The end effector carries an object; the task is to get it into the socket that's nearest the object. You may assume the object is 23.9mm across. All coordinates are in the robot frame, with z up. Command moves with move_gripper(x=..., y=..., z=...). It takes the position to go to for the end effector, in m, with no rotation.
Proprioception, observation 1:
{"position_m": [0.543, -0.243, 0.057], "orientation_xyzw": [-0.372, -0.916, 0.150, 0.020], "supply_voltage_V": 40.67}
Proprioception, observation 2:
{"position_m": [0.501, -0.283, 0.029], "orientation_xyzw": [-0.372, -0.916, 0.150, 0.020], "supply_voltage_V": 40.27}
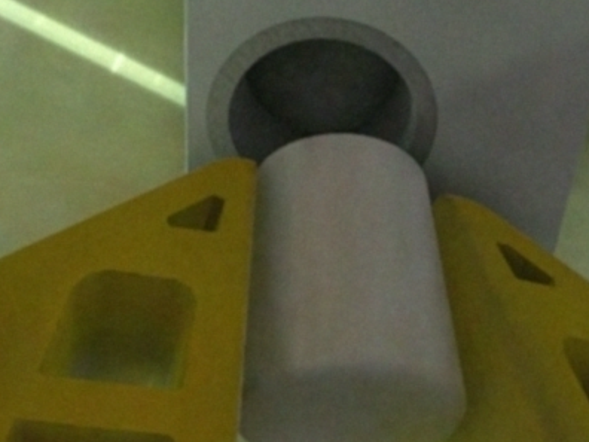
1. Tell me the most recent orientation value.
[-0.372, -0.916, 0.150, 0.020]
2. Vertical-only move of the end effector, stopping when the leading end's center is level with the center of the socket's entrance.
move_gripper(x=0.501, y=-0.283, z=0.026)
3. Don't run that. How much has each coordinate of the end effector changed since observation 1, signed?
[-0.042, -0.040, -0.028]
